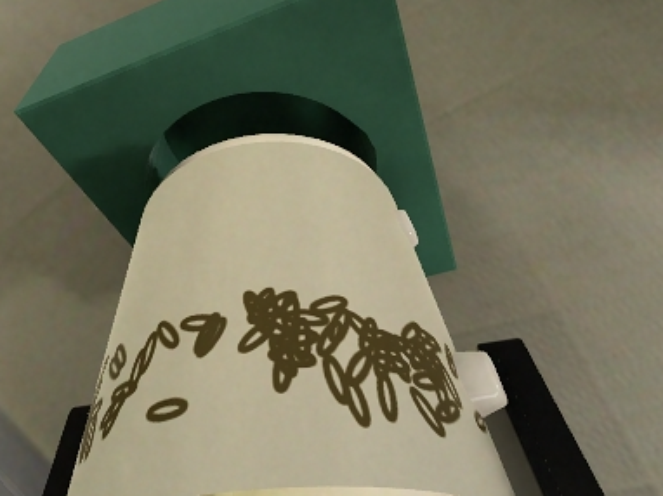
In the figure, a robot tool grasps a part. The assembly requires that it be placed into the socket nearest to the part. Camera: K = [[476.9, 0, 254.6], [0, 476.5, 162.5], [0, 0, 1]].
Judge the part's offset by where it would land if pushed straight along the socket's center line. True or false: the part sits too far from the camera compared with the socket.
False

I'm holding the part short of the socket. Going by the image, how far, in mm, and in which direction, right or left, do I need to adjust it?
1.1 mm, left

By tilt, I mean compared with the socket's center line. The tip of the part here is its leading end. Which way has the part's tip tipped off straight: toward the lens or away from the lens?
Toward the lens, by 2°.

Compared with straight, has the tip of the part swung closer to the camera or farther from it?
closer
